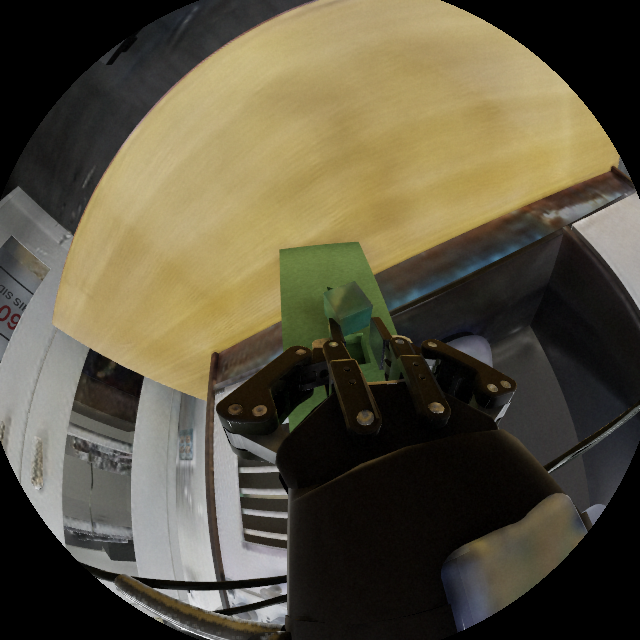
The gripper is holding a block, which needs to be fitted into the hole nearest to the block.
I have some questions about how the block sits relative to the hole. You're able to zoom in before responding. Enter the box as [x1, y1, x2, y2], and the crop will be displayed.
[300, 270, 420, 390]
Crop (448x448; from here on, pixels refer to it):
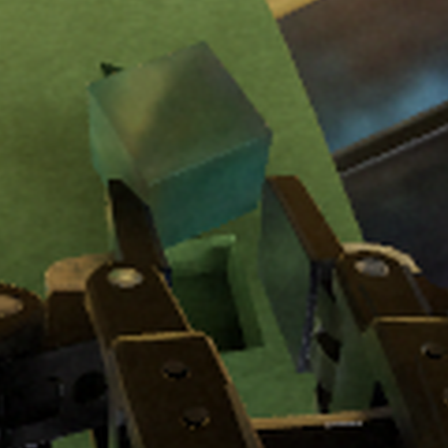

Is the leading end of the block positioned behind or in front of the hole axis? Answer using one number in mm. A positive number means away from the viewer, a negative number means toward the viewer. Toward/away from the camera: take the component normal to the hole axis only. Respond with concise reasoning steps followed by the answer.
Leading end at (174, 185), hole at (185, 297)
Gap along the axis ≈ 16.4 mm
Pushed straight in, it lands at (169, 230)
Its miss has a component of 64.2 px away from the viewer
Scale that way ≈ 3.99 px/mm
Offset = 64.2 / 3.99 = 16.1 mm
So: 16.1

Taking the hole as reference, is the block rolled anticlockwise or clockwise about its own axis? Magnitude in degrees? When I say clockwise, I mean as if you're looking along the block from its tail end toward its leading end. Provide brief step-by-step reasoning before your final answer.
Across its leading end, its midline runs from (118, 209) to (227, 163)
Matched to the hole, that would run from (112, 195) to (234, 176)
So it's rolled about 16° anticlockwise
So: 16° anticlockwise

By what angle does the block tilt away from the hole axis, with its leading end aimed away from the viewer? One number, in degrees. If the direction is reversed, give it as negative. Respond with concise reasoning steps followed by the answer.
Leading end at (174, 185)
20 mm back along its center line: (177, 124)
If it were straight, that would be at (180, 121)
The difference has a component of 4.0 px toward the viewer
At about 4.08 px/mm, that's 4.0 / 4.08 = 1.0 mm
Its tail end leans asin(1.0 / 20) = 3° that way, so its leading end points away from the viewer
So: 3

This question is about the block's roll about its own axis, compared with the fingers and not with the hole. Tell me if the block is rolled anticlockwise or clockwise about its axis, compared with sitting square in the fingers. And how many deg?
22° anticlockwise

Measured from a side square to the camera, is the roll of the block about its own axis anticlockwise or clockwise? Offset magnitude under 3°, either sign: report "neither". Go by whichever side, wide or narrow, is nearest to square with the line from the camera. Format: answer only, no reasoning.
anticlockwise

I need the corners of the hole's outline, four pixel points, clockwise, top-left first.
(108, 251), (234, 234), (265, 346), (130, 367)

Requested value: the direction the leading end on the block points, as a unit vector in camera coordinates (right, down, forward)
[0.06, 0.56, 0.83]

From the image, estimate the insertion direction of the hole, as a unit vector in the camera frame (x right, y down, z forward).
[0.03, 0.60, 0.80]
